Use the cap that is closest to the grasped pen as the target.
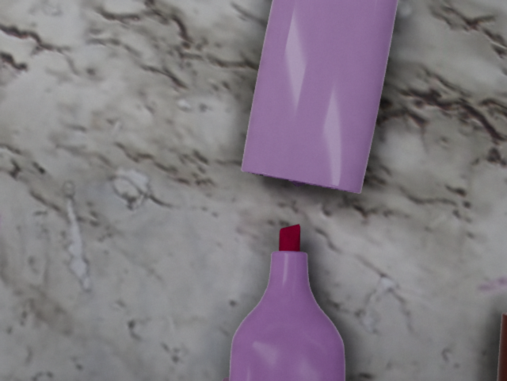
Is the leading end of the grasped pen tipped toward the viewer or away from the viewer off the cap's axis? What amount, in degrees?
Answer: 12 degrees away
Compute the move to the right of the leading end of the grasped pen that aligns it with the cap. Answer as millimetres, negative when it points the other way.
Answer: 0.5
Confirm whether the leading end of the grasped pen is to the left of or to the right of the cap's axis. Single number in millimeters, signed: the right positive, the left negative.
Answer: -0.5
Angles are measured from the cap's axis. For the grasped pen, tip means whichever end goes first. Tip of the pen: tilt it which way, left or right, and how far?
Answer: 10° to the right
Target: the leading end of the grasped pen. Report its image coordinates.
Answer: (290, 223)
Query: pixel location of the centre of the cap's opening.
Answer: (300, 182)
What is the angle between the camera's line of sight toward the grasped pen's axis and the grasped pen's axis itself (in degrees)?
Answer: 82
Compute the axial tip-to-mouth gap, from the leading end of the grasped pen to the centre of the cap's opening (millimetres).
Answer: 8.6
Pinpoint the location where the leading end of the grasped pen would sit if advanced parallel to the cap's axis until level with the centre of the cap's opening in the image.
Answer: (298, 181)
